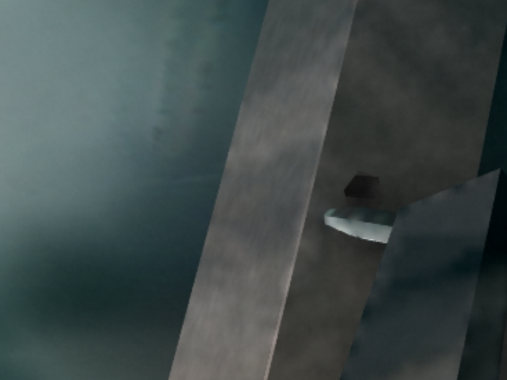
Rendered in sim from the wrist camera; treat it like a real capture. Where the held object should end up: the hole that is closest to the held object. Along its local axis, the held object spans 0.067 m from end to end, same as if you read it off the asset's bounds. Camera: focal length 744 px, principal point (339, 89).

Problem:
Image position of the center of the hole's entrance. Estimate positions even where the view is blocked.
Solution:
(364, 195)

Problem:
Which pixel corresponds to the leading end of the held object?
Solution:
(330, 217)

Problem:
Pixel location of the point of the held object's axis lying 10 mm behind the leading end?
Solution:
(368, 223)

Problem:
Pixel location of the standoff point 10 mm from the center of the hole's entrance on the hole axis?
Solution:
(403, 199)

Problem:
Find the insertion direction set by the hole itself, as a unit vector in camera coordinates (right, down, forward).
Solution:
[-0.51, 0.07, 0.86]

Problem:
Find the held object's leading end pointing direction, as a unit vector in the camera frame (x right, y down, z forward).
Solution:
[-0.51, 0.07, 0.86]

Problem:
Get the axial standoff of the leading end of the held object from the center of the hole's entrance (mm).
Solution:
2 mm

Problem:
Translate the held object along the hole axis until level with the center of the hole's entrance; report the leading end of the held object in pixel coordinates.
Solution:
(325, 216)

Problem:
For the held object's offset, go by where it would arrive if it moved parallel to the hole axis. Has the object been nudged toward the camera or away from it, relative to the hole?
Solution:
Toward it

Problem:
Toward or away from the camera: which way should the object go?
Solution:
Away from the camera

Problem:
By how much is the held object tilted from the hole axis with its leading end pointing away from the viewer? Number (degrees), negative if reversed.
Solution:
0

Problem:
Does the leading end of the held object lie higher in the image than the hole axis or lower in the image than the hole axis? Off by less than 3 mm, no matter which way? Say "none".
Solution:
Lower

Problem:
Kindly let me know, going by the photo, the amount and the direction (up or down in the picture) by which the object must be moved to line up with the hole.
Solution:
Up, 4 mm
